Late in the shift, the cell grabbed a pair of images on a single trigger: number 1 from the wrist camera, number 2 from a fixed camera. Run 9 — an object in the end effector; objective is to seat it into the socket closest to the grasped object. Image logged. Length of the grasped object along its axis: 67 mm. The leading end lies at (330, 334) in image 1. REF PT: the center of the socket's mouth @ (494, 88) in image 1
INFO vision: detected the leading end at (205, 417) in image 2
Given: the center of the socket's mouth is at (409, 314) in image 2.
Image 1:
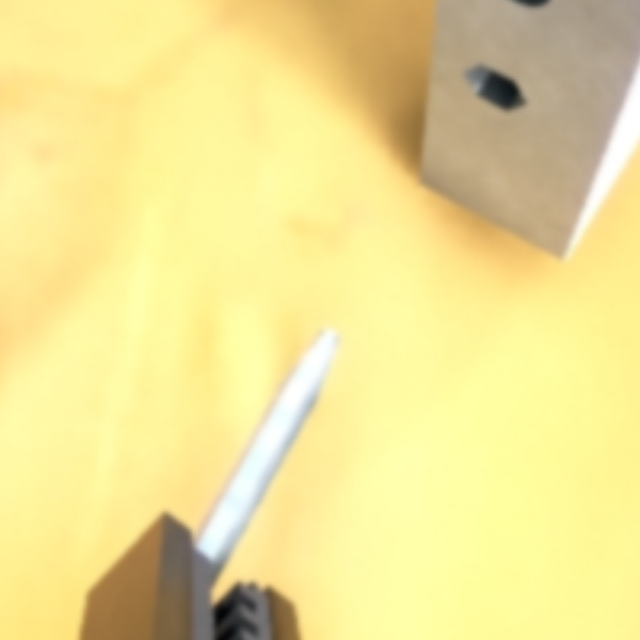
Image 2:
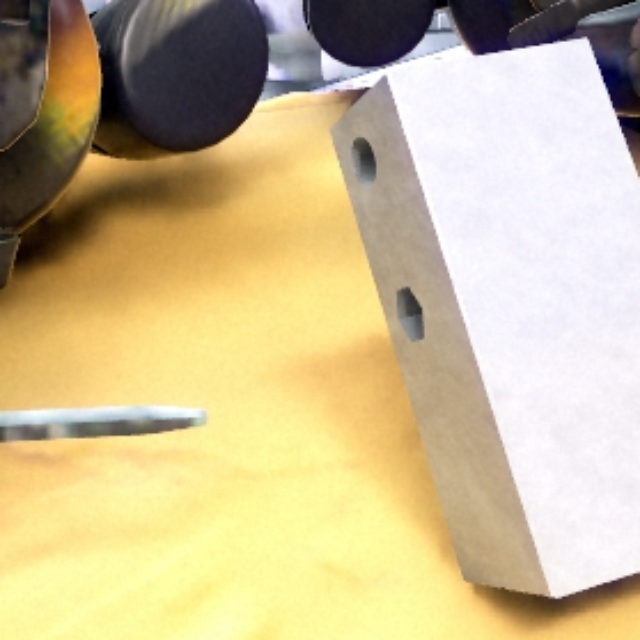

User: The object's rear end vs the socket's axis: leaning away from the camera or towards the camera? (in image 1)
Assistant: Towards

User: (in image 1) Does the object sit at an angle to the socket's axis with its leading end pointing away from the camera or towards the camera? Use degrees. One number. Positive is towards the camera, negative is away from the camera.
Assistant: -11

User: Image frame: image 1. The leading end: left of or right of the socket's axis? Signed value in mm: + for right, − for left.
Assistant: -1

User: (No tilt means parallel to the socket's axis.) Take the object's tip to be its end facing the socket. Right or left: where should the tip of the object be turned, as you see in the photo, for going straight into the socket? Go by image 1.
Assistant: right

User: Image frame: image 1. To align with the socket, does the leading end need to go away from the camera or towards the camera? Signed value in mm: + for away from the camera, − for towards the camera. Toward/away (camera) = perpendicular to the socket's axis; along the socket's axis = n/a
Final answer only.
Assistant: -7
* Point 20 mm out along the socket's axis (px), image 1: (403, 229)
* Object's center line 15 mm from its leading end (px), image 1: (269, 444)
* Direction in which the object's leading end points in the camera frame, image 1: [0.49, -0.77, 0.41]
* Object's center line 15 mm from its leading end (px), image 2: (97, 423)
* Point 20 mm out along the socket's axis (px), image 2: (281, 344)
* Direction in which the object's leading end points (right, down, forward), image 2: [0.96, 0.01, 0.28]
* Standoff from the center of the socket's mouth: 33 mm
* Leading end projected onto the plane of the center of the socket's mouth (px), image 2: (419, 364)
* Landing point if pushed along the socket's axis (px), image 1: (476, 108)

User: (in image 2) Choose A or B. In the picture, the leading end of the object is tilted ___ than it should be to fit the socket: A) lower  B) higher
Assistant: A
